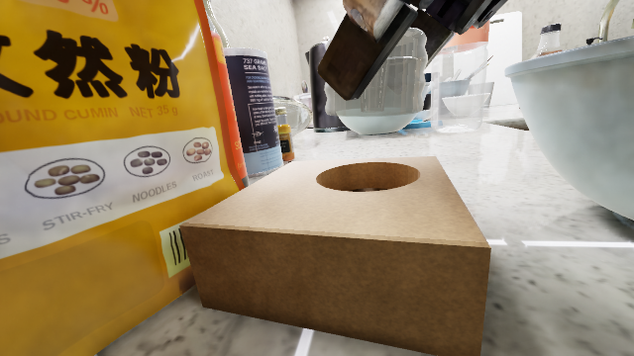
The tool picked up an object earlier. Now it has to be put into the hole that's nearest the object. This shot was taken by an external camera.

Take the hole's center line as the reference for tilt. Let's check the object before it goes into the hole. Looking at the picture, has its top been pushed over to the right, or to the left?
Right
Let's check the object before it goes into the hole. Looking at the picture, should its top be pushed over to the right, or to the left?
Left
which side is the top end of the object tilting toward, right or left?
right
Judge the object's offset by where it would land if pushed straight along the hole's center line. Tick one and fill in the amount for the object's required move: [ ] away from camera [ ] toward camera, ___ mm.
Toward camera, 16.1 mm
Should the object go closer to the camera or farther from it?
Closer
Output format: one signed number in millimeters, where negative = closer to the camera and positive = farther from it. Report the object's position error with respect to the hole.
16.1
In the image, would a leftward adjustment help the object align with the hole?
Yes
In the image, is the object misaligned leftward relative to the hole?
No
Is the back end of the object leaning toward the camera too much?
Yes
